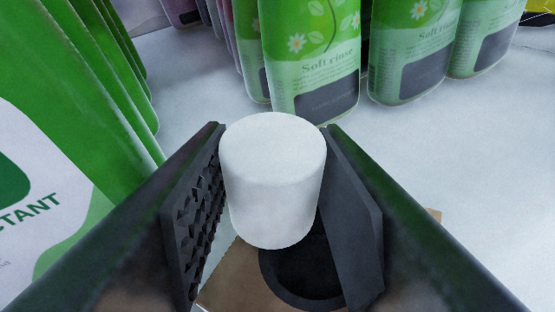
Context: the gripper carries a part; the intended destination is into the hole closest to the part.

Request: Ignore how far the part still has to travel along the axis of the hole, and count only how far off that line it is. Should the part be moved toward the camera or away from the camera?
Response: toward the camera

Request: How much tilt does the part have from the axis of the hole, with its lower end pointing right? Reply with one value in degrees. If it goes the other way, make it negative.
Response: -10

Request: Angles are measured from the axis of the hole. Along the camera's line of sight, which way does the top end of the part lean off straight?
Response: Toward the camera

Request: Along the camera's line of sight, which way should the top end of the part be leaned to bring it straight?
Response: Away from the camera

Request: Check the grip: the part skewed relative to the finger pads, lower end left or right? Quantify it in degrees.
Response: 1° right

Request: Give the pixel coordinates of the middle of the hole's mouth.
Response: [314, 247]

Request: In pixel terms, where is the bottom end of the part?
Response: [272, 210]

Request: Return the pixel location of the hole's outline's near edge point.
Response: [330, 298]

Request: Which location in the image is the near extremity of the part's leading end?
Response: [279, 250]

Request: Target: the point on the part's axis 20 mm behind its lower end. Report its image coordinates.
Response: [272, 174]

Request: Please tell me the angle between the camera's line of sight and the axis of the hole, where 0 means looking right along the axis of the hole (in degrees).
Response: 27

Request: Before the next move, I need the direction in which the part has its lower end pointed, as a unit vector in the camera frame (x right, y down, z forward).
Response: [-0.01, 0.72, 0.70]

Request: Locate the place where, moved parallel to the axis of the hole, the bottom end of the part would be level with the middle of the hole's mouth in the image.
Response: [274, 216]

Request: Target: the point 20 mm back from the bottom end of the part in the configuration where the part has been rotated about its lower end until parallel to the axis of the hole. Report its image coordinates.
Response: [261, 174]
